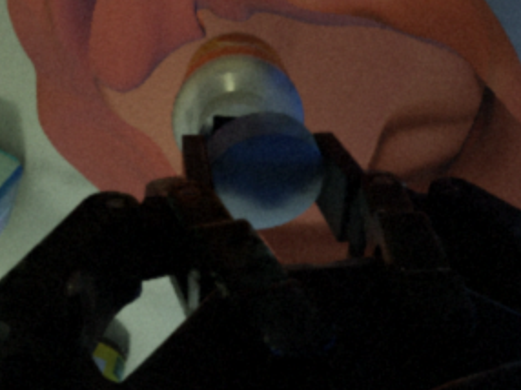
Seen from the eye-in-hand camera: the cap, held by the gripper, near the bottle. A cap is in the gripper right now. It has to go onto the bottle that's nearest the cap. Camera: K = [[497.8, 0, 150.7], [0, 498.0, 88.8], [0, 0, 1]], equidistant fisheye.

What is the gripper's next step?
Tilt the cap's tail end 5 degrees to the left and 14 degrees toward the viewer, pivoting on its leading end. Move the cap 6.4 mm to the left. Then guide it straight on.
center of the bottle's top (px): (239,144)
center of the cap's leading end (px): (259,162)
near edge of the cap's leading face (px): (256,112)
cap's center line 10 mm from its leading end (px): (264,181)
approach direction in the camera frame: [0.14, -0.27, 0.95]
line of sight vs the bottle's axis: 22 degrees
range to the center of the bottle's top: 18.7 cm
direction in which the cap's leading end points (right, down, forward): [0.01, -0.48, 0.88]
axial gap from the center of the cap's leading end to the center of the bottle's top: 20.7 mm
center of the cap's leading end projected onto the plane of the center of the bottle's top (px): (255,139)
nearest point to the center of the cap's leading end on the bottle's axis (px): (240,167)
